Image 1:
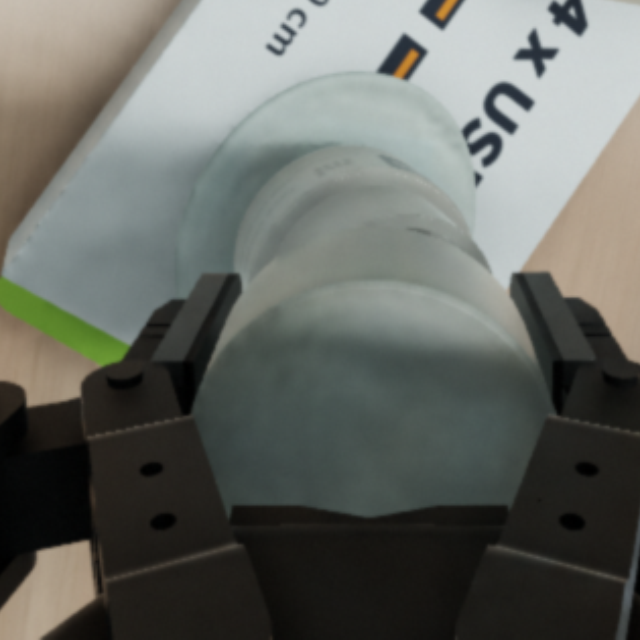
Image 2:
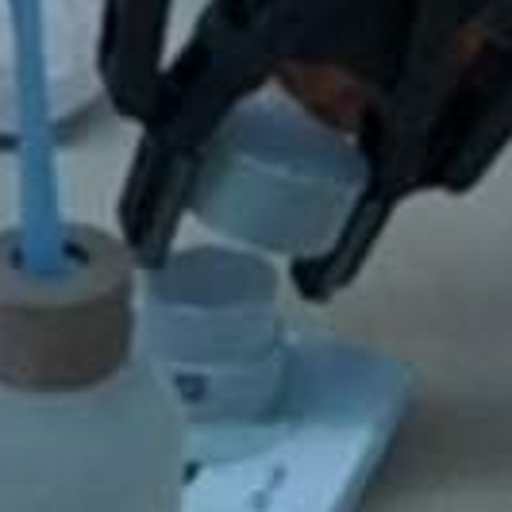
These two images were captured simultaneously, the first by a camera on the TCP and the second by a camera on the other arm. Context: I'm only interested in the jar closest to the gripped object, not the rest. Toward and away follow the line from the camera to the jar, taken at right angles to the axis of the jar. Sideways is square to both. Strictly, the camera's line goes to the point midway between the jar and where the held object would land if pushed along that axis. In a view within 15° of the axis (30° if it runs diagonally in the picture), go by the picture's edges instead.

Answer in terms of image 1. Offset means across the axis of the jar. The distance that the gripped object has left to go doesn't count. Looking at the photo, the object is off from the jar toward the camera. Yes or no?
Yes
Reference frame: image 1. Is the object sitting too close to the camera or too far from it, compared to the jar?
Too close
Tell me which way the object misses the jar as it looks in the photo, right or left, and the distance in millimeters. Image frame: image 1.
Left, 8.8 millimeters
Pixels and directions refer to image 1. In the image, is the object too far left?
Yes
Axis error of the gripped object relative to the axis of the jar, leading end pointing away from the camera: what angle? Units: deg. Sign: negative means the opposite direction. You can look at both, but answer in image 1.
11.4
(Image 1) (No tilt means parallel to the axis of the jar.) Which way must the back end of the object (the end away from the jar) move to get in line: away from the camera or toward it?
Away from the camera
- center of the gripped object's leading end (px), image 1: x=374, y=379
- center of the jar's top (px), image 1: x=395, y=322
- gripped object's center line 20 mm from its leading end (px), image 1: x=373, y=450
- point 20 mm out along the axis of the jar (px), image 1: x=434, y=373
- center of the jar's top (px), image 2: x=208, y=276
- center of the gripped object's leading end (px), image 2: x=253, y=209
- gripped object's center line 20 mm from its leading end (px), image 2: x=281, y=147
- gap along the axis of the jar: 22.6 mm
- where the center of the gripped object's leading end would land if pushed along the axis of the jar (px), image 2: x=246, y=276
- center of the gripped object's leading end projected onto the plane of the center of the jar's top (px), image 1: x=337, y=319
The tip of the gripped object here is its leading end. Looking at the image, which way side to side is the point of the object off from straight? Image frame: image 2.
Left
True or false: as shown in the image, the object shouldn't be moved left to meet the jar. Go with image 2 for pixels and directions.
False
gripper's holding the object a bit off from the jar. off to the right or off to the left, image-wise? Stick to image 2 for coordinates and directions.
to the right
